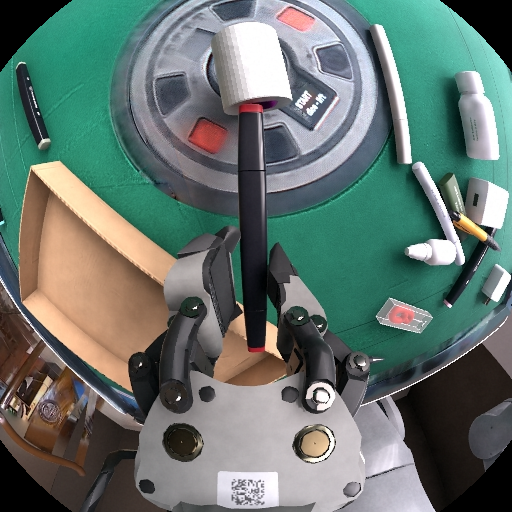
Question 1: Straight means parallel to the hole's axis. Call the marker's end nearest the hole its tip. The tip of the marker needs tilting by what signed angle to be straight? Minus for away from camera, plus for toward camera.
+7°
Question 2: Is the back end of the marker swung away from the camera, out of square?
No
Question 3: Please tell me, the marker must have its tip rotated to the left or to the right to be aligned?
To the left.
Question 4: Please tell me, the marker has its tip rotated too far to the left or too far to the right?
Too far to the right.
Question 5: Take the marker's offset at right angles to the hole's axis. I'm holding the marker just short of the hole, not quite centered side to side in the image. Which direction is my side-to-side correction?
Rightward.
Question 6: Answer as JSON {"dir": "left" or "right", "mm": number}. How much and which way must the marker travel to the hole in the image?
{"dir": "right", "mm": 4}
